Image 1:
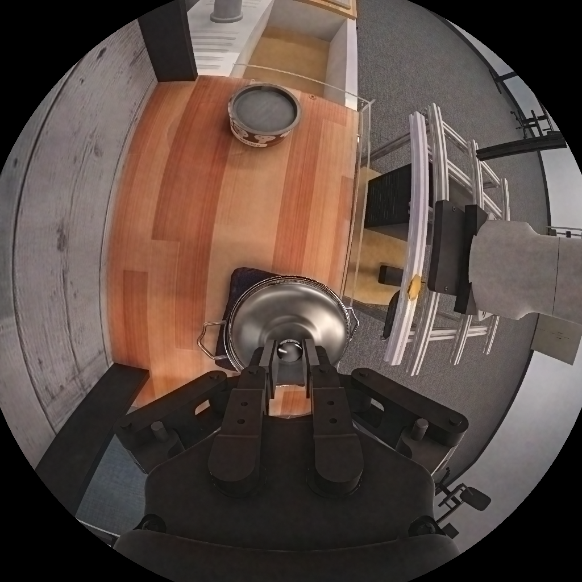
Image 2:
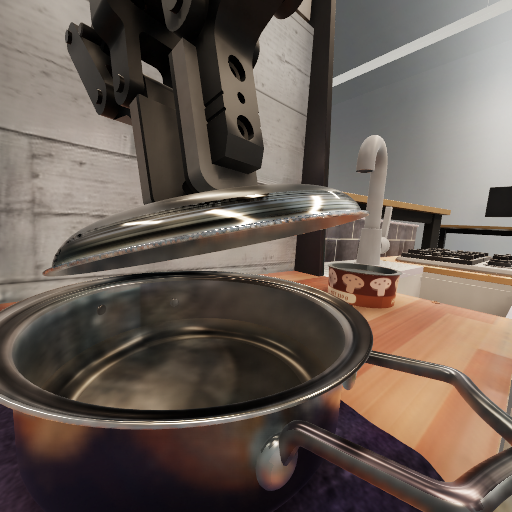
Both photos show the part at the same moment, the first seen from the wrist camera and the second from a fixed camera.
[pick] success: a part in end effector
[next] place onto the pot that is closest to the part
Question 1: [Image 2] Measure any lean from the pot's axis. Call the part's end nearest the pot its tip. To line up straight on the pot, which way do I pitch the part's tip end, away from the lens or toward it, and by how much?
Away from the lens, 9°
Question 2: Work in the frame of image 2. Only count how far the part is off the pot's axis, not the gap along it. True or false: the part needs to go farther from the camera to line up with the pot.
False
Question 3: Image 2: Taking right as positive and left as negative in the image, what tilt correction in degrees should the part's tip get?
-13°
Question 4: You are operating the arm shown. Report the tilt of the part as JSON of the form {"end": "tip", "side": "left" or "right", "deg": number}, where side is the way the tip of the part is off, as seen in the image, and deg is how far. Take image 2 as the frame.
{"end": "tip", "side": "right", "deg": 13}
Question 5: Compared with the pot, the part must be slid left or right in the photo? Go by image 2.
Left
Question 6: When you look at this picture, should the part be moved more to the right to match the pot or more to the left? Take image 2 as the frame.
left
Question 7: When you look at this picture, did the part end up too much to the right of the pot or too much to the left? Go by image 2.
right
